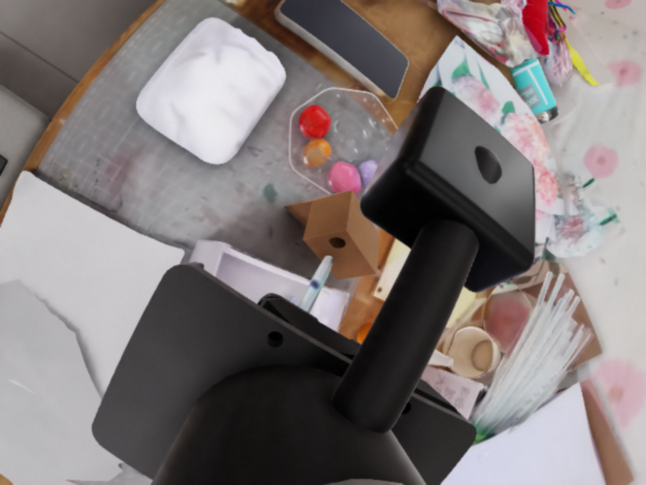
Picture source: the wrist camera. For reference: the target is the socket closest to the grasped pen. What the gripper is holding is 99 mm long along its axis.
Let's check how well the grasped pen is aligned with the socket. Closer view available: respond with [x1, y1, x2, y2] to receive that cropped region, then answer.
[280, 230, 390, 340]
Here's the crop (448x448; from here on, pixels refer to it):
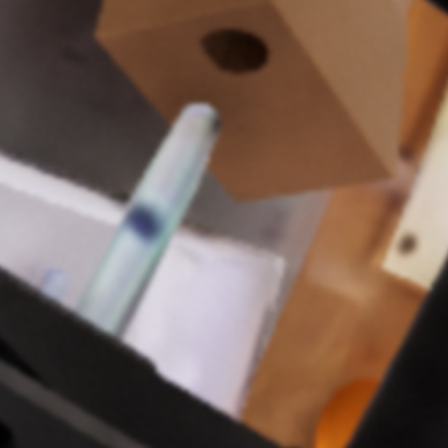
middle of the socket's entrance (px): (233, 51)
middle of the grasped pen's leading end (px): (205, 112)
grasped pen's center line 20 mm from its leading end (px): (158, 205)
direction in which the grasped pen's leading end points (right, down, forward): [0.38, -0.69, 0.61]
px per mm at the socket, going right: 6.4
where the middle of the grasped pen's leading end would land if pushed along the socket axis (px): (208, 98)
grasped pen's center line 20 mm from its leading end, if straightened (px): (186, 217)
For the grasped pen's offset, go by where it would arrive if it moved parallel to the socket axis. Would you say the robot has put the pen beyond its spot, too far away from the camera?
Yes
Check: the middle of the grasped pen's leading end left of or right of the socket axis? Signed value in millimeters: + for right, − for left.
-2.7
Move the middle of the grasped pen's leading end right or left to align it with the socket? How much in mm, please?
2.7 mm right
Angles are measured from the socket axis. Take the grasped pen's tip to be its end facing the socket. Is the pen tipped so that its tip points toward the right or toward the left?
Its tip points toward the right.
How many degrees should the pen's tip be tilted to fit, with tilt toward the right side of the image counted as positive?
-13°
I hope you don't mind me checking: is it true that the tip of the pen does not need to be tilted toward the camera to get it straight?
No
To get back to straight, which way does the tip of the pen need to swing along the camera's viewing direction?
Toward the camera
